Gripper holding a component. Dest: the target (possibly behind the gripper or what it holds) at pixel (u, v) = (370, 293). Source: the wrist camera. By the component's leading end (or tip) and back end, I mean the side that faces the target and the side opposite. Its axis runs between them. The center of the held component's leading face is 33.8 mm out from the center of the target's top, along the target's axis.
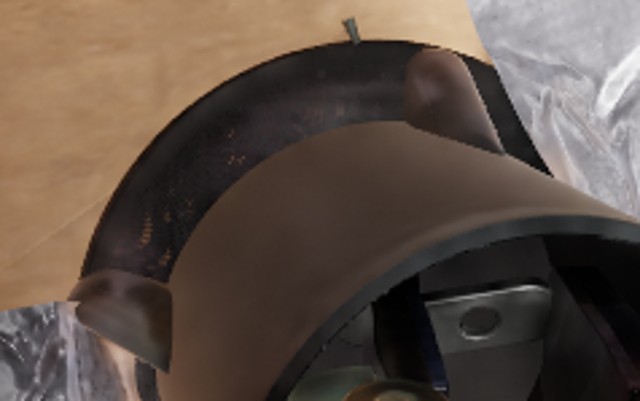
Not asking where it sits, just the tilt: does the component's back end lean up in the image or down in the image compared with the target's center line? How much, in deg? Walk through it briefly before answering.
Leading end at (475, 311)
10 mm back along its center line: (488, 350)
If it were straight, that would be at (504, 335)
The difference has a component of 15.9 px down in the image
At about 6.73 px/mm, that's 15.9 / 6.73 = 2.4 mm
Its back end leans asin(2.4 / 10) = 14° that way, so its leading end points up in the image
=> 14 deg down
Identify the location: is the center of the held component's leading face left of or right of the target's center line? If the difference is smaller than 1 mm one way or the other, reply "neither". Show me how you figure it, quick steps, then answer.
Leading end at (475, 311), target at (370, 293)
Gap along the axis ≈ 33.8 mm
Pushed straight on, it lands at (399, 249)
Its miss has a component of 27.9 px right
Scale that way ≈ 5.41 px/mm
Offset = 27.9 / 5.41 = 5.2 mm
=> Right
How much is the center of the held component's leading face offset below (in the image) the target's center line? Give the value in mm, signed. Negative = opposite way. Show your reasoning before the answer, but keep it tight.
Leading end at (475, 311), target at (370, 293)
Gap along the axis ≈ 33.8 mm
Pushed straight on, it lands at (399, 249)
Its miss has a component of 42.1 px up in the image
Scale that way ≈ 5.42 px/mm
Offset = 42.1 / 5.42 = 7.8 mm
=> -7.8
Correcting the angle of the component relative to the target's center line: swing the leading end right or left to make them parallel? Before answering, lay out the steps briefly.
Leading end at (475, 311)
10 mm back along its center line: (488, 350)
If it were straight, that would be at (504, 335)
The difference has a component of 13.5 px left
At about 6.69 px/mm, that's 13.5 / 6.69 = 2.0 mm
Its back end leans asin(2.0 / 10) = 12° that way, so its leading end points right
=> Left
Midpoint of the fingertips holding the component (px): (475, 328)
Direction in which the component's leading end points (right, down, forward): [0.00, -0.47, 0.88]
